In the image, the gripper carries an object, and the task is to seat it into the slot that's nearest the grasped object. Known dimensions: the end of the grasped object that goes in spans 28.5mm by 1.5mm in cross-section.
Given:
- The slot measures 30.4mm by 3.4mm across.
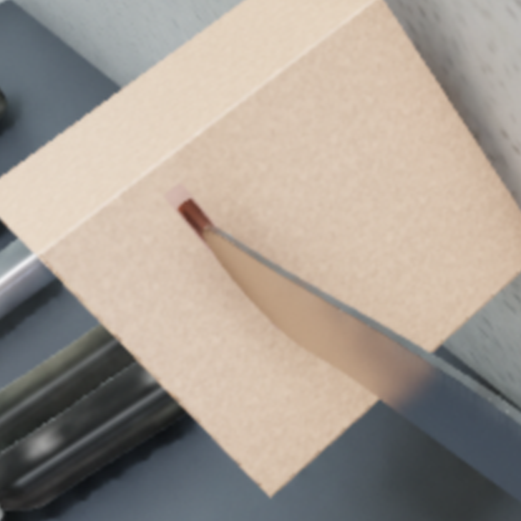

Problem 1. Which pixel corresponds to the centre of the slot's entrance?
(231, 259)
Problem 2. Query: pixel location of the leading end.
(226, 266)
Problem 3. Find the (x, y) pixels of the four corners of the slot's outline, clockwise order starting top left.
(175, 208), (190, 197), (283, 307), (269, 318)
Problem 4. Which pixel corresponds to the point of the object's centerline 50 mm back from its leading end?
(328, 332)
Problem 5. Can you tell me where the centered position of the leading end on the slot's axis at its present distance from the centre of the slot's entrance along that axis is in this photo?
(231, 260)
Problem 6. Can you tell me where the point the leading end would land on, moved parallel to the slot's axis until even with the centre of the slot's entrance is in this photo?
(226, 266)
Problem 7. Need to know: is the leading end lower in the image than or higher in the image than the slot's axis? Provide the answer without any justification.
lower
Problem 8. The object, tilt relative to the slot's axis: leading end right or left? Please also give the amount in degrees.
right, 1 deg
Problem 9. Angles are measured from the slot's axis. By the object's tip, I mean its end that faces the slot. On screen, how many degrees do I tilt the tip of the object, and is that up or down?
4°, up
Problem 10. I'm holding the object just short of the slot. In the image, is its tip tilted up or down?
Down
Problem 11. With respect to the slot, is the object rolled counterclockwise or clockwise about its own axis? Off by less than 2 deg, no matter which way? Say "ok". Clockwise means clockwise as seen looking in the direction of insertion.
clockwise
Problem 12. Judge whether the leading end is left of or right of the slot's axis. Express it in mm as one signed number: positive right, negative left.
-1
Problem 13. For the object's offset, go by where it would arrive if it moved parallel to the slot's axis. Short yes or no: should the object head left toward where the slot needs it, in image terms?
No
